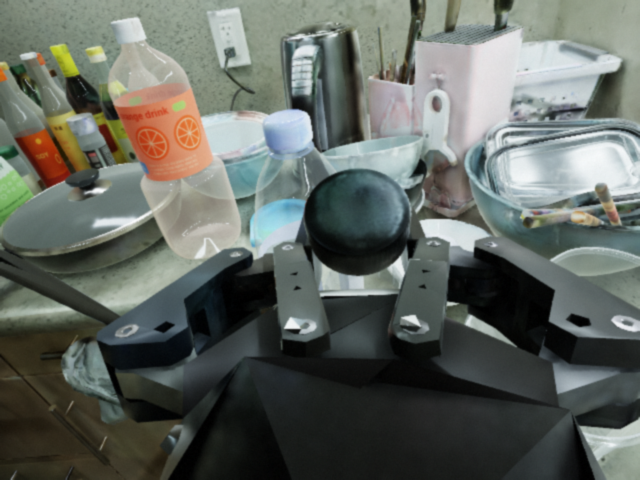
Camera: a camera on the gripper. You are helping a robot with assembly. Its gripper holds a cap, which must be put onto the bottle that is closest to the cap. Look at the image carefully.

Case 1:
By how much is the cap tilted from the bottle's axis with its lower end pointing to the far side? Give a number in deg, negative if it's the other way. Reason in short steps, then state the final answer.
If it were straight, the cap would be seen about 54° from end-on
It's seen about 33° from end-on
Its rear end leans 54 - 33 = 21° to the near side, so its lower end points to the far side
Final answer: 21
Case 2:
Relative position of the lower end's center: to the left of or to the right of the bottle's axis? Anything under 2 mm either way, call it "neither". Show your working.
Lower end at x=358, y=230, bottle at x=363, y=281
Gap along the axis ≈ 28.3 mm
Pushed straight on, it lands at x=362, y=281
Its miss has a component of 1.6 px left
Scale that way ≈ 2.22 px/mm
Offset = 1.6 / 2.22 = 0.7 mm
Final answer: neither
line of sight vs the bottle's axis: 47°
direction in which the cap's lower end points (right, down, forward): [0.13, 0.52, 0.85]
